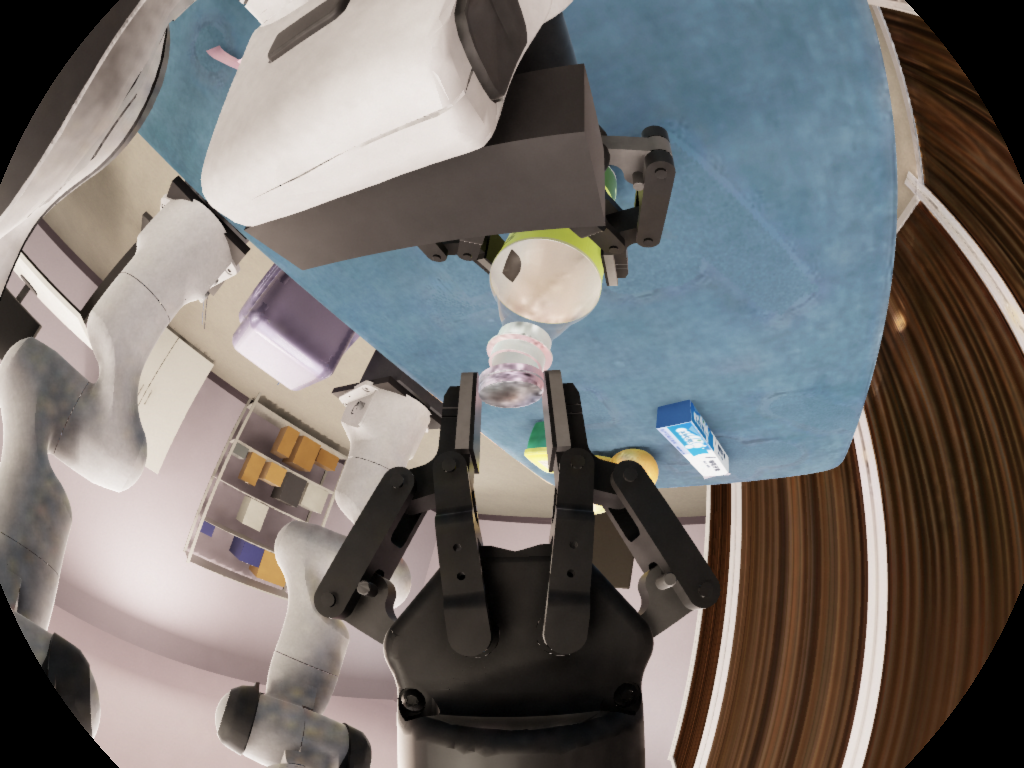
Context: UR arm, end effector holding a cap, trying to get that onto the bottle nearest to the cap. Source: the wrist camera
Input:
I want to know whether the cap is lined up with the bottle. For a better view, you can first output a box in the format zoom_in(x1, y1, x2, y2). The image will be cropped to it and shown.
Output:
zoom_in(480, 330, 590, 440)
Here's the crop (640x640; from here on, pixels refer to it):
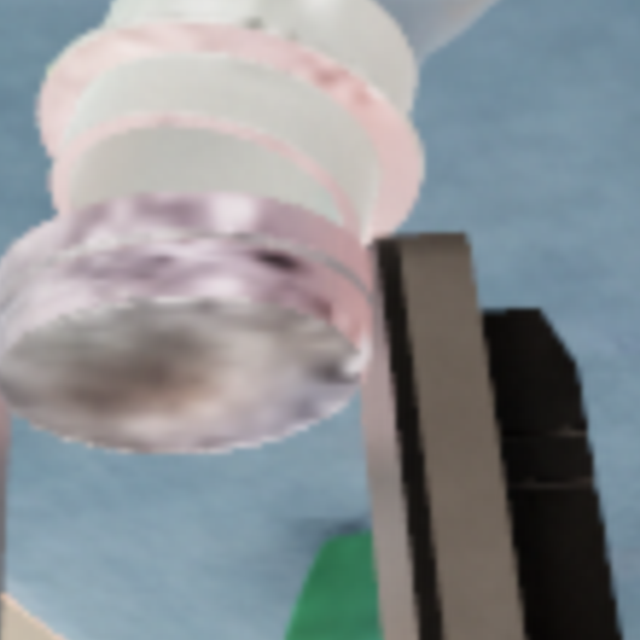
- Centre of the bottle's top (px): (203, 216)
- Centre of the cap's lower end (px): (183, 284)
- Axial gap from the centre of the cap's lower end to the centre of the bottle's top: 9.0 mm
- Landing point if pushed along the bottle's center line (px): (209, 187)
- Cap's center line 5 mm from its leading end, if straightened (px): (168, 340)
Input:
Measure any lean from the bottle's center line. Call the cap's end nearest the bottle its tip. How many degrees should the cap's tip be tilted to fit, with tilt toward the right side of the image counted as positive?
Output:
15°
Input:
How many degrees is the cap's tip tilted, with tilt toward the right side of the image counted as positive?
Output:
-15°
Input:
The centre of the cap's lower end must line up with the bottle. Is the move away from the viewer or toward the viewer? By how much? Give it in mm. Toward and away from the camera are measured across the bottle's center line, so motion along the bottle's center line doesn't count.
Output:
3.9 mm away
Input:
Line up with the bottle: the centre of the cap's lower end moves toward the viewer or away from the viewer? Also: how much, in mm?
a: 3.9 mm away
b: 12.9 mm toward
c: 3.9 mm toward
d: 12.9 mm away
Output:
a
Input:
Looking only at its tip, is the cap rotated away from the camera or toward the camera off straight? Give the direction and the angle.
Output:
Toward the camera, 3°
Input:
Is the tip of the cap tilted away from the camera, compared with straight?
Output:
No
